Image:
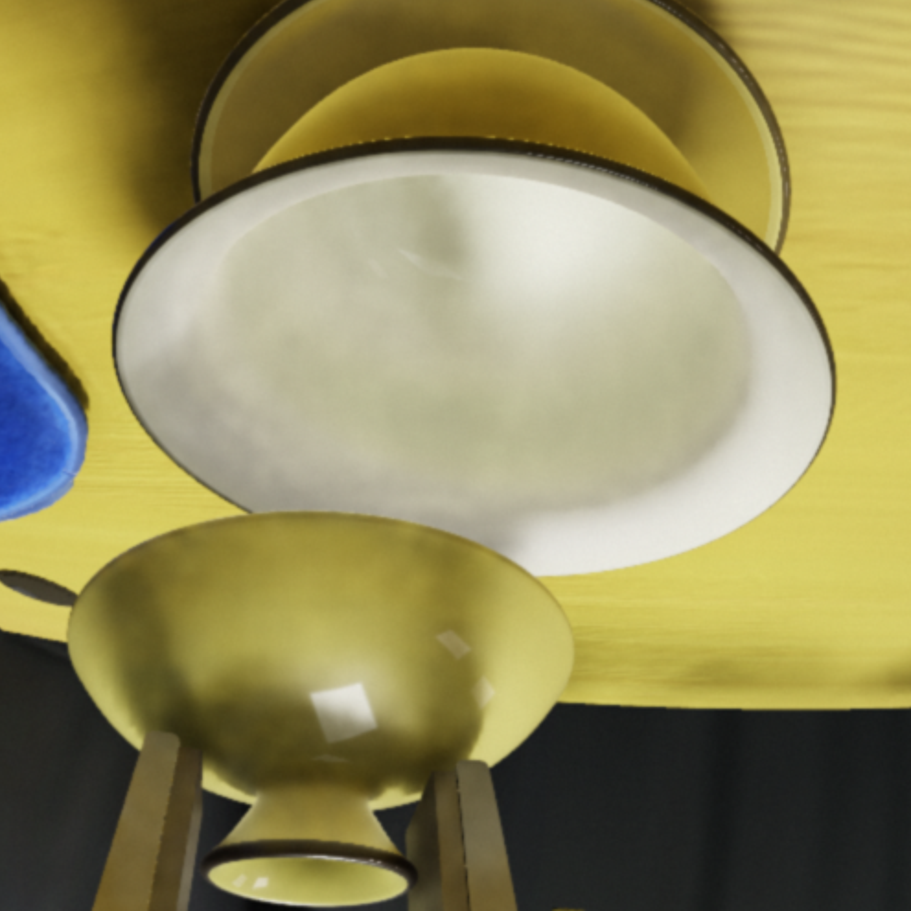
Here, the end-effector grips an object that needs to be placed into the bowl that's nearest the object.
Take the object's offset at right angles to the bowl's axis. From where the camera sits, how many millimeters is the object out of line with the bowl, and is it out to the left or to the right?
15.0 mm, to the left

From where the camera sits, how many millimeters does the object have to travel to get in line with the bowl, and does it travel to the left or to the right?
15.0 mm, to the right

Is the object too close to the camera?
No.

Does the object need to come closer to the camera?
Yes.

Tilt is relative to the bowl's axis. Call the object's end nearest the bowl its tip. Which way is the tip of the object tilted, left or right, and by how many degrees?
Left, 8 degrees

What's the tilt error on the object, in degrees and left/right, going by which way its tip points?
8° left

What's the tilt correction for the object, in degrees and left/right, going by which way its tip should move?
8° right

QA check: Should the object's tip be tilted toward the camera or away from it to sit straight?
The tip should be tilted 18° toward the camera.

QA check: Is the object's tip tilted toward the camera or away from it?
The tip is tilted 18° away from the camera.

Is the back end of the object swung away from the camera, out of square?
No
